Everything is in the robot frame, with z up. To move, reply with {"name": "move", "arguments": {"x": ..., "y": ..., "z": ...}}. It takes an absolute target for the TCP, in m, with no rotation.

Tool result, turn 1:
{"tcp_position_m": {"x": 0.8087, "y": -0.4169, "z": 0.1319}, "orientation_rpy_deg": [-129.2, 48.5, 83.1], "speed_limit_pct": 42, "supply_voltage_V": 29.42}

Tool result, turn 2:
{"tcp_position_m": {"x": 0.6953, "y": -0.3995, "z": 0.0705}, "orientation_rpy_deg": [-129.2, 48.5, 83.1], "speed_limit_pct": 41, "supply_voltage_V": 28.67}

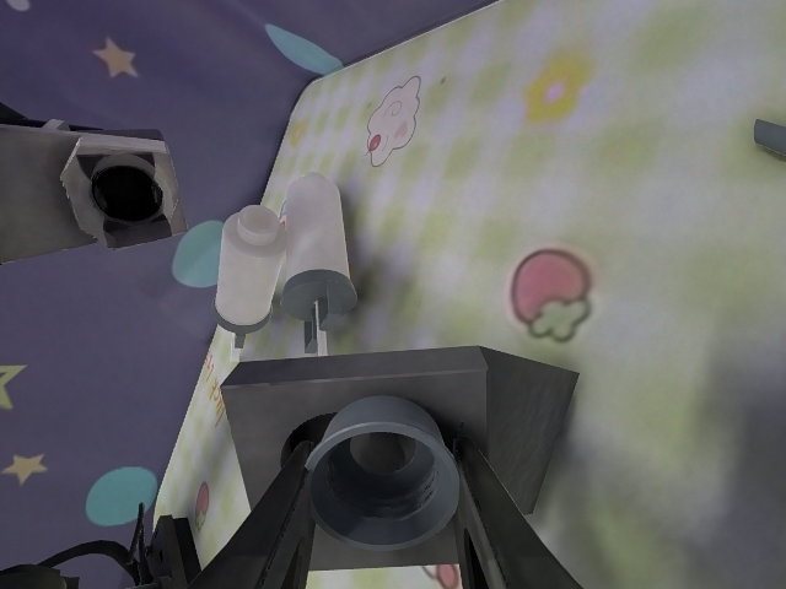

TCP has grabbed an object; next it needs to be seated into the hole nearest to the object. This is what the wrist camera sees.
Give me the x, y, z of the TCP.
{"x": 0.6953, "y": -0.3995, "z": 0.0705}

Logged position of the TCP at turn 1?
{"x": 0.8087, "y": -0.4169, "z": 0.1319}
